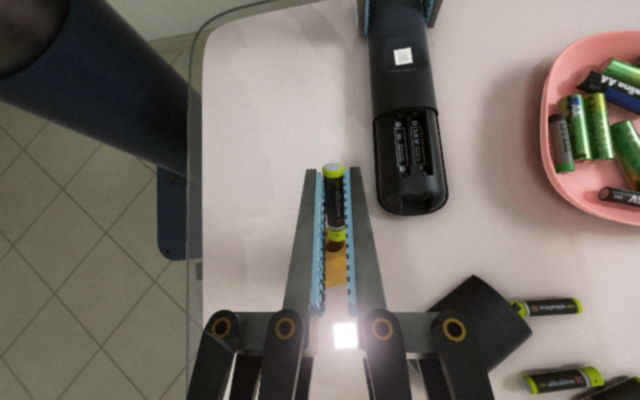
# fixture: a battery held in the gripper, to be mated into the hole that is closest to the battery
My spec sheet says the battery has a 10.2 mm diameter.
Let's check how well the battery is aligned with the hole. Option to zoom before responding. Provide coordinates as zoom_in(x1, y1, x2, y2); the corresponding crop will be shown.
zoom_in(290, 160, 400, 270)
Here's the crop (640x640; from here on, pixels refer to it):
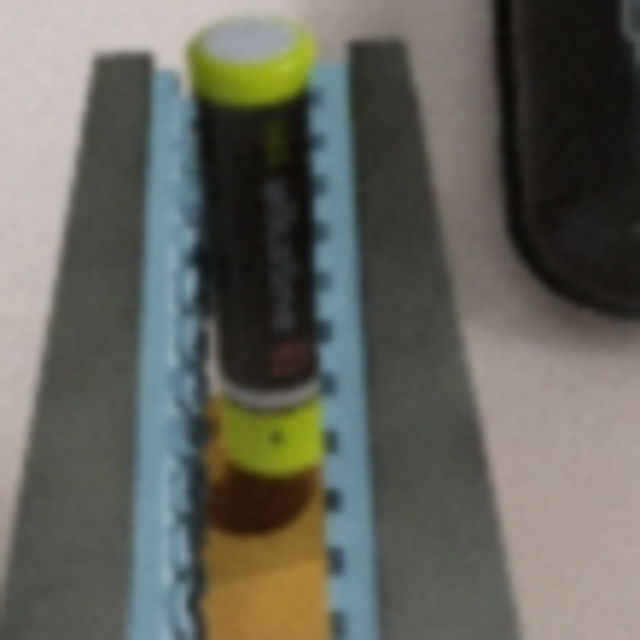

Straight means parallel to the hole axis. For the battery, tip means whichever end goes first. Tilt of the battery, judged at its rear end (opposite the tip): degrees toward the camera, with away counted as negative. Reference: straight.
-9.6°

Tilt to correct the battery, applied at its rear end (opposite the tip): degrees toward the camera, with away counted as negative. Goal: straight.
9.6°

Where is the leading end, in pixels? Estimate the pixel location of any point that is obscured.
[277, 449]

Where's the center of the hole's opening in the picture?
[248, 480]

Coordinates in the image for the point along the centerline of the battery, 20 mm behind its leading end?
[266, 283]

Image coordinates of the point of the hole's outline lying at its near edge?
[253, 536]

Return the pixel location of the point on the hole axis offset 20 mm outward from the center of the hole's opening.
[235, 345]

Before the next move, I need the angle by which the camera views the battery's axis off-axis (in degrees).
47.6

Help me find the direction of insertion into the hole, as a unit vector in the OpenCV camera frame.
[0.09, 0.72, 0.69]

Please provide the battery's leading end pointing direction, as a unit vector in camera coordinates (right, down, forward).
[0.09, 0.83, 0.56]

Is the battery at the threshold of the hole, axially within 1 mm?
No

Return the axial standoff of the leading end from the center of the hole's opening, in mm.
5

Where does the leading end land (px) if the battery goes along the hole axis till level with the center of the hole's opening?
[279, 478]
